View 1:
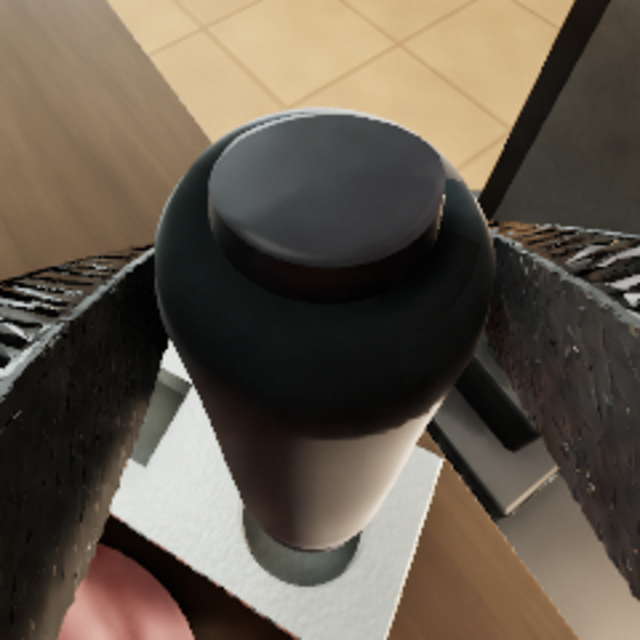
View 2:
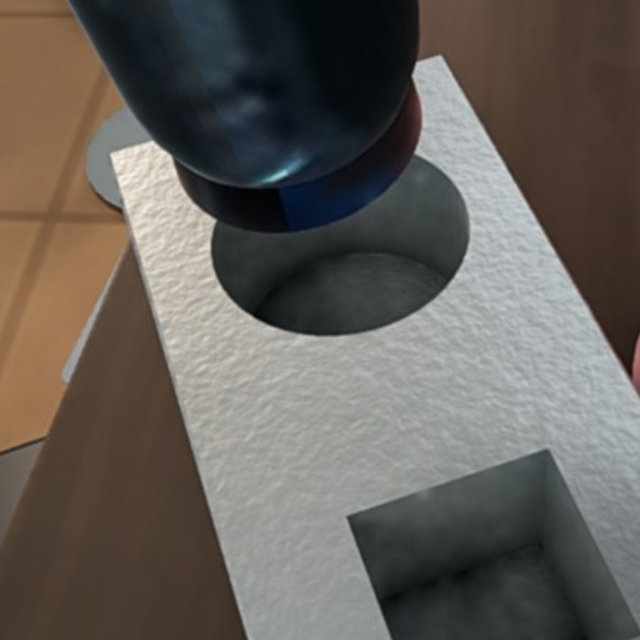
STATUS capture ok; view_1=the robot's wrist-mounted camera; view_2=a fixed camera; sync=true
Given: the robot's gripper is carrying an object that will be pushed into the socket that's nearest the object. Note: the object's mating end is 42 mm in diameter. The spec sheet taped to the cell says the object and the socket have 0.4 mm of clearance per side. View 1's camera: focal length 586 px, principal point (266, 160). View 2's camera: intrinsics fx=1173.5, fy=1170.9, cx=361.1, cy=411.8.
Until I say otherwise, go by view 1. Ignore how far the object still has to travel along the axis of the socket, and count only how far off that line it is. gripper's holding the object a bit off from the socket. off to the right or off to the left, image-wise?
to the right
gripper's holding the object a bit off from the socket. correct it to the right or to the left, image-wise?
to the left
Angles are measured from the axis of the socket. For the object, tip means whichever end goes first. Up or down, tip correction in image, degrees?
Up 7°
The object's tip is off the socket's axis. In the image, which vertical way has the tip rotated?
Down
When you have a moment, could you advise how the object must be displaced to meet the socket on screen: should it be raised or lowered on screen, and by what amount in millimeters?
Lowered, 4 mm
